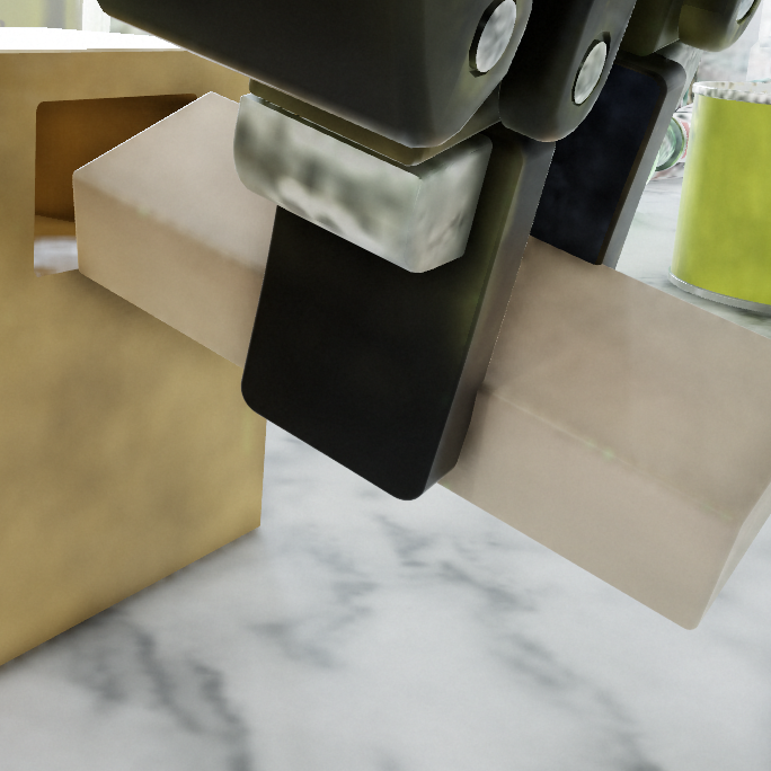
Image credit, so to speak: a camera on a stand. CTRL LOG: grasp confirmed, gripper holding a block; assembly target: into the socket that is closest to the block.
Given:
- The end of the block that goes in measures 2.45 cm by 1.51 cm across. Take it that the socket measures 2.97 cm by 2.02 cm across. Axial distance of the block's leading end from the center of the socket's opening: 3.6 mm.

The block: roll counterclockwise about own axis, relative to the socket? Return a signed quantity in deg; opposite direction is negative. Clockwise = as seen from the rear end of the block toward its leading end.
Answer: 21
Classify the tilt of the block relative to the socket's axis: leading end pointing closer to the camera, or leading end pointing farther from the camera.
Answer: closer
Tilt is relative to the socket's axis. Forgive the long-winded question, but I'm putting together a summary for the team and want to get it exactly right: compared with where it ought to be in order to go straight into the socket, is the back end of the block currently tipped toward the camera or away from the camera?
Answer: Away
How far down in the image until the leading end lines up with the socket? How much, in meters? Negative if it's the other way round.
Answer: 0.0006
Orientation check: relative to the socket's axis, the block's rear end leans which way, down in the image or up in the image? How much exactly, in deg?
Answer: 15° down
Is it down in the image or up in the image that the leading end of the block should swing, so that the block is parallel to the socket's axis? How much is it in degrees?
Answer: 15° down
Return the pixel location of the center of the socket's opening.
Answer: (120, 179)
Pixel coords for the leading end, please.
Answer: (144, 178)
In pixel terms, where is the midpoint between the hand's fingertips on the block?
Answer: (419, 387)
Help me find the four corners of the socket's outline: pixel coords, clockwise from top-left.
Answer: (36, 101), (198, 92), (191, 244), (33, 278)
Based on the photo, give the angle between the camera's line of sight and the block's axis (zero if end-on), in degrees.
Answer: 55
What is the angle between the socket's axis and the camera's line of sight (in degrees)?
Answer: 50
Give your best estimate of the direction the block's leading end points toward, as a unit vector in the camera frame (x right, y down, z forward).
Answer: [-0.76, -0.42, 0.50]
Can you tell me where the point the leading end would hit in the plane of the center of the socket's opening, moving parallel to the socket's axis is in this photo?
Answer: (121, 175)
